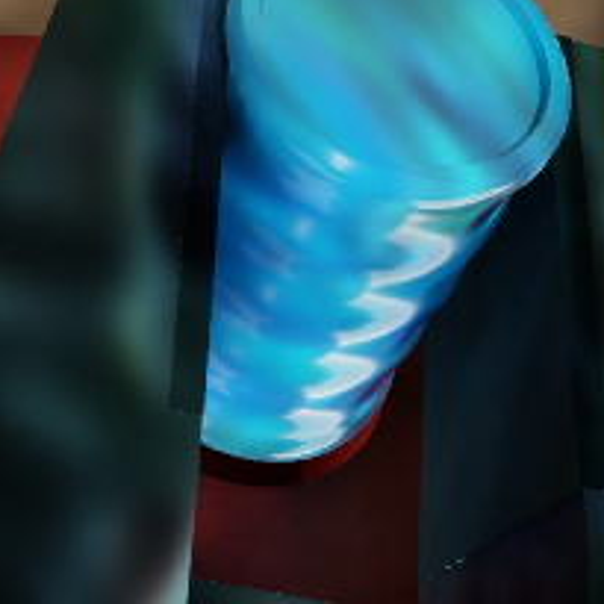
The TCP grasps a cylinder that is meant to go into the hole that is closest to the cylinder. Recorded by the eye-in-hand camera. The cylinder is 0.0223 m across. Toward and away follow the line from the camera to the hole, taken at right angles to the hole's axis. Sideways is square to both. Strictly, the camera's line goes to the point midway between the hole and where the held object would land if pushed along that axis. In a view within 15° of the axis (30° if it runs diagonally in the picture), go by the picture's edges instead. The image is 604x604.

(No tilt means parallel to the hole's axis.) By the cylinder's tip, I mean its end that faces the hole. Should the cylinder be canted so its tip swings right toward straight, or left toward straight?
Left
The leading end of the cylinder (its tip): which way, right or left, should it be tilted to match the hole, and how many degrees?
Left, 2°
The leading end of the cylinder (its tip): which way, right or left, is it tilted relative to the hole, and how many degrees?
Right, 2°
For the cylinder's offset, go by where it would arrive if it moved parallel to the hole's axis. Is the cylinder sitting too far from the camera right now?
No
